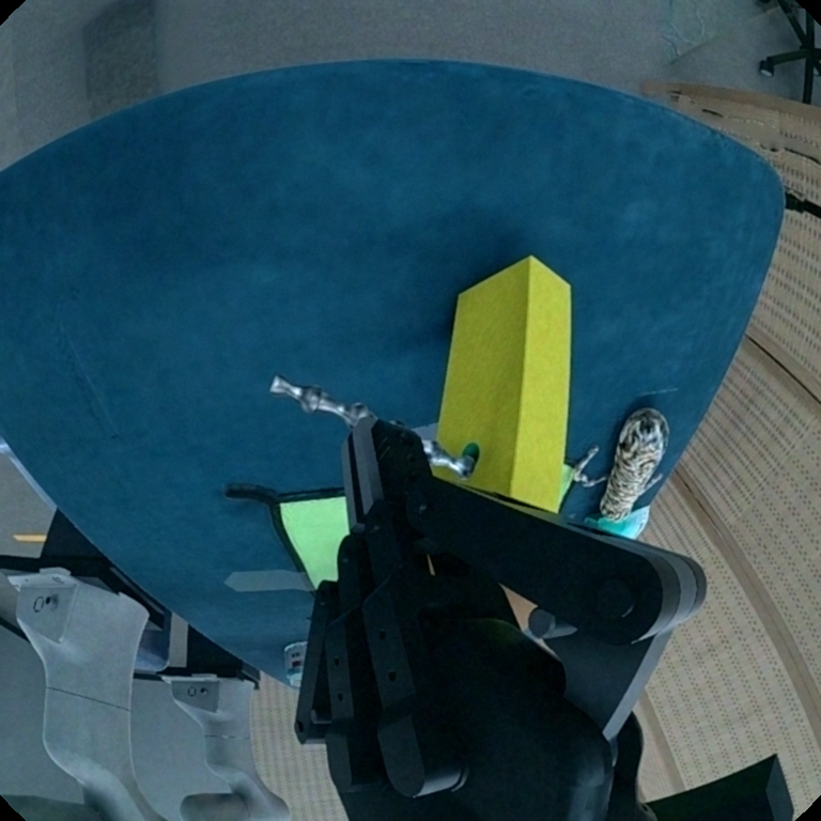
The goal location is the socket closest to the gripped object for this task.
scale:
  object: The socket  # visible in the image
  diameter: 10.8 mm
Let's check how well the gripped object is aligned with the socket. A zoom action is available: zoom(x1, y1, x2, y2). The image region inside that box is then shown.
zoom(410, 430, 520, 540)
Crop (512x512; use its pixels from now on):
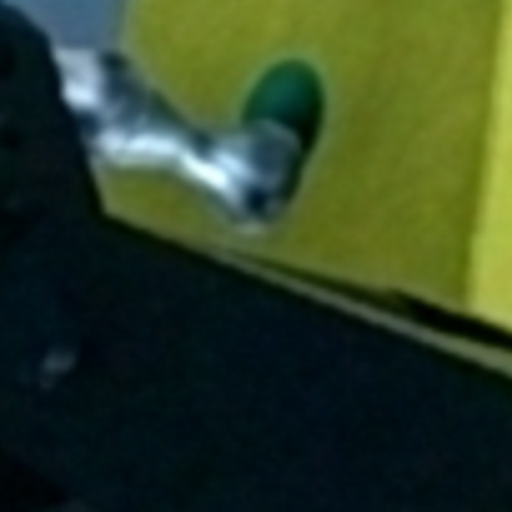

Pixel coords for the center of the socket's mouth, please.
(281, 121)

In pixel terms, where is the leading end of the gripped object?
(269, 182)

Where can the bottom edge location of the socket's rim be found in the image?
(265, 177)

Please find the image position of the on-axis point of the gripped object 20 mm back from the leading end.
(83, 104)

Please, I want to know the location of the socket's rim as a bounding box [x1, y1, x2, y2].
[243, 66, 320, 177]

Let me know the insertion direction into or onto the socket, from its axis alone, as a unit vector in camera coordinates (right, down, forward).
[0.83, 0.28, 0.48]

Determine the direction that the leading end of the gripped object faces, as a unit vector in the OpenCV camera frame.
[0.83, 0.39, 0.40]

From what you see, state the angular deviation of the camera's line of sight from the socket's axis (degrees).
50.8°

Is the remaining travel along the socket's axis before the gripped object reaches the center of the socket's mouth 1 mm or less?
No

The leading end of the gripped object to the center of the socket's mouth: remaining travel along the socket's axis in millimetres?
7.2 mm

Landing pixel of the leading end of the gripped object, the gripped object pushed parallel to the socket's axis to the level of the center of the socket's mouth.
(329, 197)

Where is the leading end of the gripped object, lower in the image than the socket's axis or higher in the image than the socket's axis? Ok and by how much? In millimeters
Lower, 5.6 mm

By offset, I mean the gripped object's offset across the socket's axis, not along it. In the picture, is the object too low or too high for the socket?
It's too low in the picture.

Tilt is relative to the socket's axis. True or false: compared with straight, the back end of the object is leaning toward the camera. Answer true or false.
false

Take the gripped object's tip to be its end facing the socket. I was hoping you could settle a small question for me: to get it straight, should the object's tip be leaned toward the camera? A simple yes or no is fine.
No

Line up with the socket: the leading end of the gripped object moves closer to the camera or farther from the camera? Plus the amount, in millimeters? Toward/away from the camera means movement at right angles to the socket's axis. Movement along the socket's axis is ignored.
Farther, 9.5 mm

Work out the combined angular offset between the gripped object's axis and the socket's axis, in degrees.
7.9°
